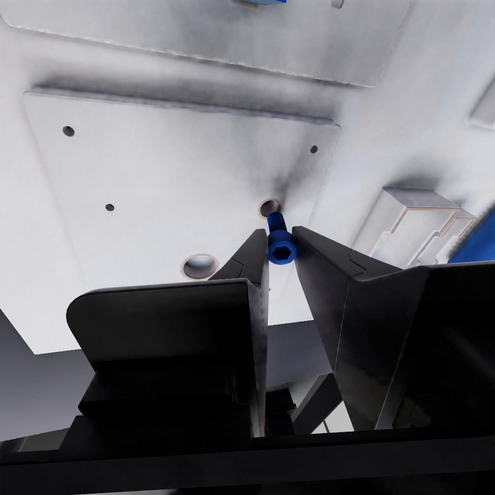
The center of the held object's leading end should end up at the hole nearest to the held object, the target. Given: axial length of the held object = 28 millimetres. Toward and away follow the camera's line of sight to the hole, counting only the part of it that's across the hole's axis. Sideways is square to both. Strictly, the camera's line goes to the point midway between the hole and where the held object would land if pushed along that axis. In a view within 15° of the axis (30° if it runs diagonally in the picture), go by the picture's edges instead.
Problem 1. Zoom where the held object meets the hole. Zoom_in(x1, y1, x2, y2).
zoom_in(230, 170, 330, 270)
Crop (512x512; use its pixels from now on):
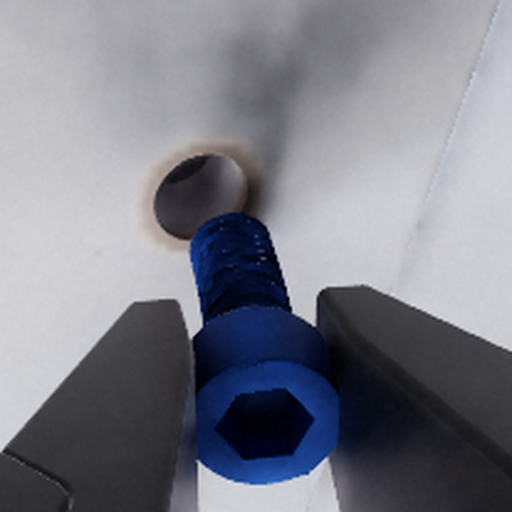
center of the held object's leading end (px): [230, 246]
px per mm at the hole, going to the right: 10.7
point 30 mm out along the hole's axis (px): [312, 409]
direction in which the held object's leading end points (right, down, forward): [-0.01, -0.59, 0.81]
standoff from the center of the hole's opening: 2.2 mm
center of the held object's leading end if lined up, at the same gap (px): [207, 211]
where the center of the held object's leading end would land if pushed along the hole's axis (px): [223, 234]

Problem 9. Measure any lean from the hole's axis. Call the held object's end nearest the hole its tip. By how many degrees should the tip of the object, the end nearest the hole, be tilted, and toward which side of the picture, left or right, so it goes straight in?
8° to the left

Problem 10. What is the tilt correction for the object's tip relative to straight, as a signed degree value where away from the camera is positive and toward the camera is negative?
-11°

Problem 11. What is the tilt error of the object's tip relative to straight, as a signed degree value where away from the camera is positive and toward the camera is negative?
+11°

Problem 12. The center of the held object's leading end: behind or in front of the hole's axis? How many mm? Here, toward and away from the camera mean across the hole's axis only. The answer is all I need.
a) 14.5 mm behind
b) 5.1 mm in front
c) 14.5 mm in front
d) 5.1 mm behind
d

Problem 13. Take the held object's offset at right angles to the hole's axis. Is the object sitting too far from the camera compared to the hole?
Yes
